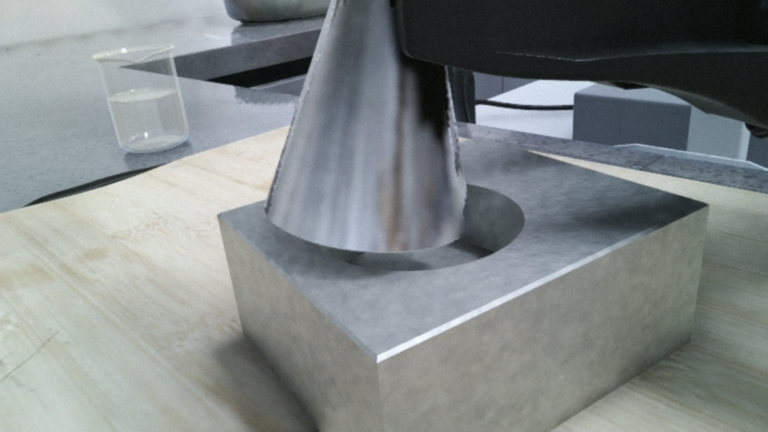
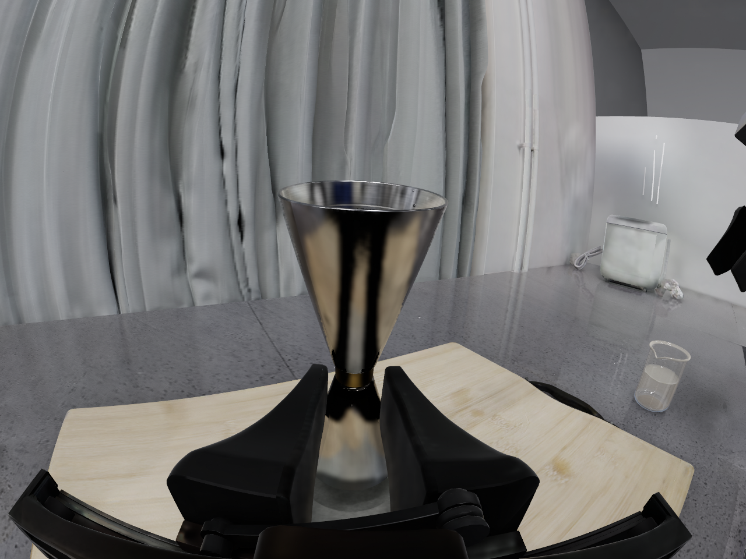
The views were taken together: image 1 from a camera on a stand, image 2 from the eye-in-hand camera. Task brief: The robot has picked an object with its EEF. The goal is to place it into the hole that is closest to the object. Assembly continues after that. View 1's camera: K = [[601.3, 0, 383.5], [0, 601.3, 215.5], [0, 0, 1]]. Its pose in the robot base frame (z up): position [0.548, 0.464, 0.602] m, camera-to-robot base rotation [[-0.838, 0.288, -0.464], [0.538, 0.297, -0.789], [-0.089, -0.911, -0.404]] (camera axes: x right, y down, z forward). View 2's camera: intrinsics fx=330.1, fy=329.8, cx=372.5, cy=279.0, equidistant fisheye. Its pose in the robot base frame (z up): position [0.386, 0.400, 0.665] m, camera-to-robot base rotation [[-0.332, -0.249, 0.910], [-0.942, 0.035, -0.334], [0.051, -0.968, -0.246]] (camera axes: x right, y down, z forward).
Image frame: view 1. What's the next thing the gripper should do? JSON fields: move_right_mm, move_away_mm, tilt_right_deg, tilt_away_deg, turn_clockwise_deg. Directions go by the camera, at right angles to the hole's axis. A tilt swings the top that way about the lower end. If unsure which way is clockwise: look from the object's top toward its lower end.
{"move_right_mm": 9.8, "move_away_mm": 2.0, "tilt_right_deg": -10, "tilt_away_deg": -3, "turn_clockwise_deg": 0}
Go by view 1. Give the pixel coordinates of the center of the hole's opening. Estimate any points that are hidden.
[417, 219]
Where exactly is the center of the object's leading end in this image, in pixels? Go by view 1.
[368, 210]
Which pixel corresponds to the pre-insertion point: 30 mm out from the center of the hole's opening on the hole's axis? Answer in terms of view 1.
[407, 73]
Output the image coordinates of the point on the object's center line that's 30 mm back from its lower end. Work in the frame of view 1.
[380, 58]
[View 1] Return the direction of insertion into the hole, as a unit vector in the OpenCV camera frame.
[0.09, 0.91, 0.40]
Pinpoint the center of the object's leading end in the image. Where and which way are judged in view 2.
[351, 452]
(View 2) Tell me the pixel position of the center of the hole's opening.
[349, 473]
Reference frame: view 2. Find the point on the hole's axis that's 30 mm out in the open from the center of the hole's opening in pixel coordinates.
[350, 423]
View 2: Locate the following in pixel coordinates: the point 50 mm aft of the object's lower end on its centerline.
[354, 372]
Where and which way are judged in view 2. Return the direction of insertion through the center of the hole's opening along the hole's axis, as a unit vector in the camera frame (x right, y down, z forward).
[-0.05, 0.97, 0.25]
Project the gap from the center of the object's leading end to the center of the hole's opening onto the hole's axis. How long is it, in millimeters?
3.9 mm
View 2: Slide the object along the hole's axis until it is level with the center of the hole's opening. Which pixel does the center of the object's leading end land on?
[351, 458]
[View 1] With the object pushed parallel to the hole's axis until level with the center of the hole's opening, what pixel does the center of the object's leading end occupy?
[370, 227]
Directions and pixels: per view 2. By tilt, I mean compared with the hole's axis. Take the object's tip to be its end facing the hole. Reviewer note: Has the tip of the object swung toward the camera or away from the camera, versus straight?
The tip has swung 10° away from the camera.
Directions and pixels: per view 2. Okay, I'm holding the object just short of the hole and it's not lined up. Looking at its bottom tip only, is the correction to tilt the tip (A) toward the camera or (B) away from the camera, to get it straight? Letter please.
A
